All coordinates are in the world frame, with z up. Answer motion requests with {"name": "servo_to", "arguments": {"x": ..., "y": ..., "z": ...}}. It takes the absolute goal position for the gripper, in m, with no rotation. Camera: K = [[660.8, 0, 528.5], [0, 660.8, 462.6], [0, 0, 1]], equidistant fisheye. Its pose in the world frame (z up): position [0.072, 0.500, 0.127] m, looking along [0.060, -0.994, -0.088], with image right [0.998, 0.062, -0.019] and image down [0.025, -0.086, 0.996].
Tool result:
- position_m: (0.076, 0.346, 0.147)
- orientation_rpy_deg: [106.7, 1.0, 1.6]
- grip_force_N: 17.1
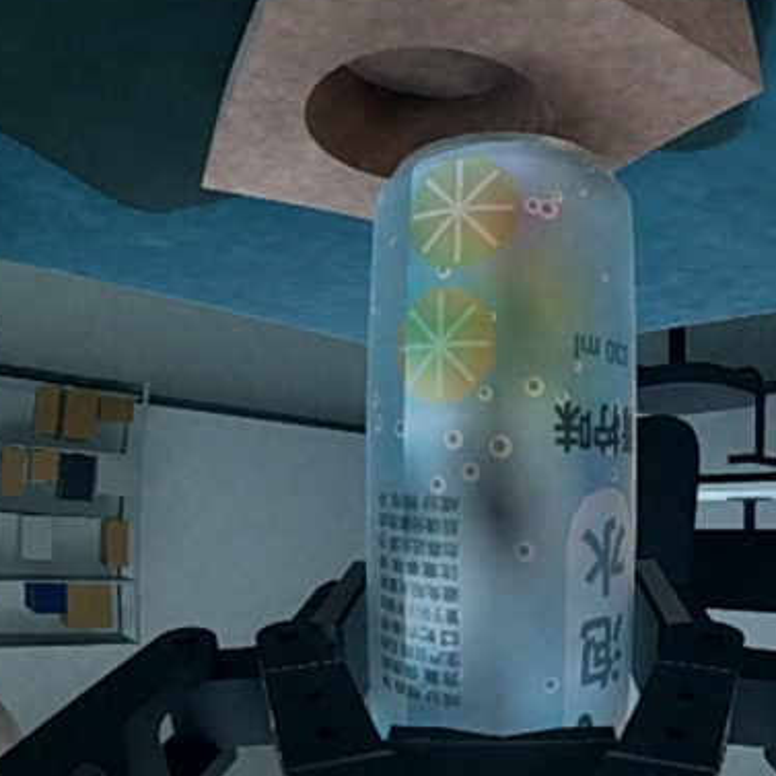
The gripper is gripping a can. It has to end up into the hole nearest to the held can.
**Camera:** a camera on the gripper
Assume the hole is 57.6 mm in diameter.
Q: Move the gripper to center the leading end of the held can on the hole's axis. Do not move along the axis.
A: {"name": "servo_to", "arguments": {"x": 0.058, "y": 0.346, "z": 0.147}}

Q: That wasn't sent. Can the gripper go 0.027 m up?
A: {"name": "servo_to", "arguments": {"x": 0.076, "y": 0.346, "z": 0.174}}
